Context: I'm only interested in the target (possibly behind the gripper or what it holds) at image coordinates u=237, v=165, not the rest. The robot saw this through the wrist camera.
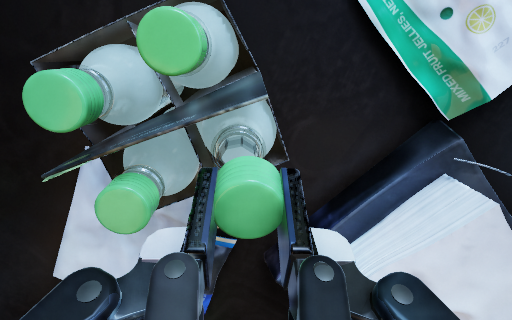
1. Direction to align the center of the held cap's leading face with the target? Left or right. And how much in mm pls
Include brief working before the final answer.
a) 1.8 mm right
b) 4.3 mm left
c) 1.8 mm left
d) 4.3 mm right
Leading end at (248, 183), target at (237, 165)
Gap along the axis ≈ 20.5 mm
Pushed straight on, it lands at (247, 165)
Its miss has a component of 9.7 px right
Scale that way ≈ 2.25 px/mm
Offset = 9.7 / 2.25 = 4.3 mm
Answer: b

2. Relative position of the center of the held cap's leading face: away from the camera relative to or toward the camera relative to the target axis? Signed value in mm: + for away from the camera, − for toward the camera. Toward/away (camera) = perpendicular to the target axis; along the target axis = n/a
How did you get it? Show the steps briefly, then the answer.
Leading end at (248, 183), target at (237, 165)
Gap along the axis ≈ 20.5 mm
Pushed straight on, it lands at (247, 165)
Its miss has a component of 0.3 px away from the camera
Scale that way ≈ 2.11 px/mm
Offset = 0.3 / 2.11 = 0.1 mm
Answer: 0.1

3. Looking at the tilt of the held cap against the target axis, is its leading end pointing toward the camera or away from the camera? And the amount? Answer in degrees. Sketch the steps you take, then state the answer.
If it were straight, the held cap would be seen about 23° from end-on
It's seen about 33° from end-on
Its rear end leans 33 - 23 = 10° away from the camera, so its leading end points toward the camera
Answer: 10° toward
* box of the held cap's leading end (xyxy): [214, 154, 281, 210]
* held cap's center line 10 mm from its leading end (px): (248, 199)
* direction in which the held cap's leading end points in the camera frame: [-0.02, -0.48, 0.88]
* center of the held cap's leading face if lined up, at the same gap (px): (237, 183)
